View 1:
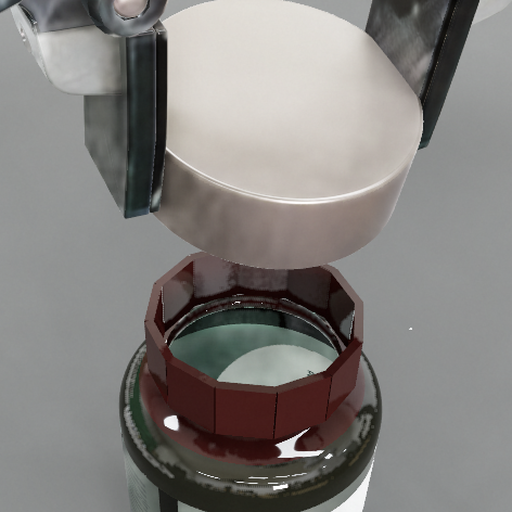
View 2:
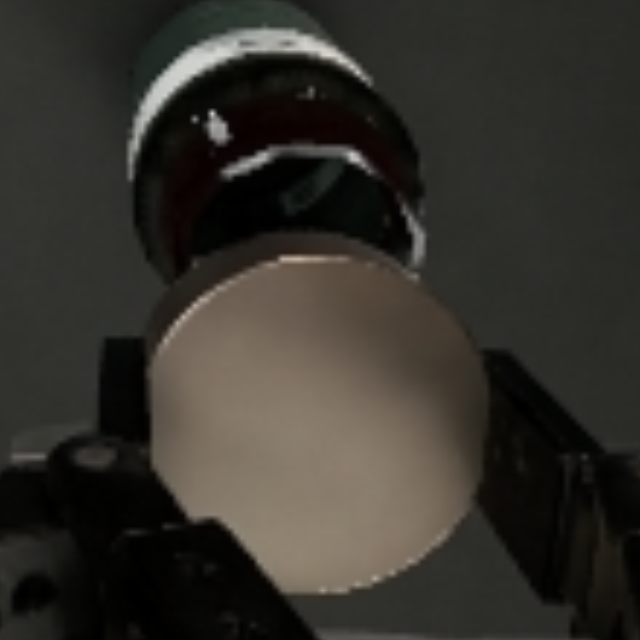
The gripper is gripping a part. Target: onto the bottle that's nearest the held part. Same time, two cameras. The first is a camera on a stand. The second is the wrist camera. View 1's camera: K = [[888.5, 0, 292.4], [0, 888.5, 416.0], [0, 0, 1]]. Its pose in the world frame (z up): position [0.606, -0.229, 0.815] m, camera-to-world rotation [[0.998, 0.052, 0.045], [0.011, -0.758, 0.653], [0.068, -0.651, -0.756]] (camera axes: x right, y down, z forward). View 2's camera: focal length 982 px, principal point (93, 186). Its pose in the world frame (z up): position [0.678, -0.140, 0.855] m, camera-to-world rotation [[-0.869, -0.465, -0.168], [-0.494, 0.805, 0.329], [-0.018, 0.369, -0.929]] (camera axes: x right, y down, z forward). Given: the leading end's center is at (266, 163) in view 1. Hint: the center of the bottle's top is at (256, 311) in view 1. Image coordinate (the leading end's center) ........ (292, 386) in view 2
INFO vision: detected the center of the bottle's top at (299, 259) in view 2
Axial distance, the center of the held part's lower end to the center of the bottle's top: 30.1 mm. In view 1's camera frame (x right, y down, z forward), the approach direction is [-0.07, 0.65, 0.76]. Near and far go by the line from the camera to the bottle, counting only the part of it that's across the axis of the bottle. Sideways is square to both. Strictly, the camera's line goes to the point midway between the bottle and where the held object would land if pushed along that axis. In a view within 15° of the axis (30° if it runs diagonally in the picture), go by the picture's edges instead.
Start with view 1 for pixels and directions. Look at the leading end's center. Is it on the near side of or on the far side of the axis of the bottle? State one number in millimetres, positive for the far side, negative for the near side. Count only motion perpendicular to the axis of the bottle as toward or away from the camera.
10.8
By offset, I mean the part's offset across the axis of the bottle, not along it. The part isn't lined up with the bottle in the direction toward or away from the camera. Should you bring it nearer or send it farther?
Nearer
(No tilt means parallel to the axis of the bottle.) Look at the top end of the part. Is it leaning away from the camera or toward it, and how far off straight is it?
Toward the camera, 10 degrees
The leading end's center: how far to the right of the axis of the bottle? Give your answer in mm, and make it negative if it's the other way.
0.5
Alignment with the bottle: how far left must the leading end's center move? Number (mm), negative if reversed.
0.5
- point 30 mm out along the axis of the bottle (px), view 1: (261, 196)
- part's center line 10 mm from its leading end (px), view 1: (273, 124)
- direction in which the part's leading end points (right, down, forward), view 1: [-0.17, 0.50, 0.85]
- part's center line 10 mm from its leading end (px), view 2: (304, 410)
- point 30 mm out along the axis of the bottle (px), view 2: (331, 339)
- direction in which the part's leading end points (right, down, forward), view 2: [0.02, -0.18, 0.98]
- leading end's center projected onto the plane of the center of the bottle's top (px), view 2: (266, 301)
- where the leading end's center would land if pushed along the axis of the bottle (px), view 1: (260, 279)
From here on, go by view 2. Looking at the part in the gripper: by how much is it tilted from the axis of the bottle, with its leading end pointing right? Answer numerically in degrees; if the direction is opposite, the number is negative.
-4
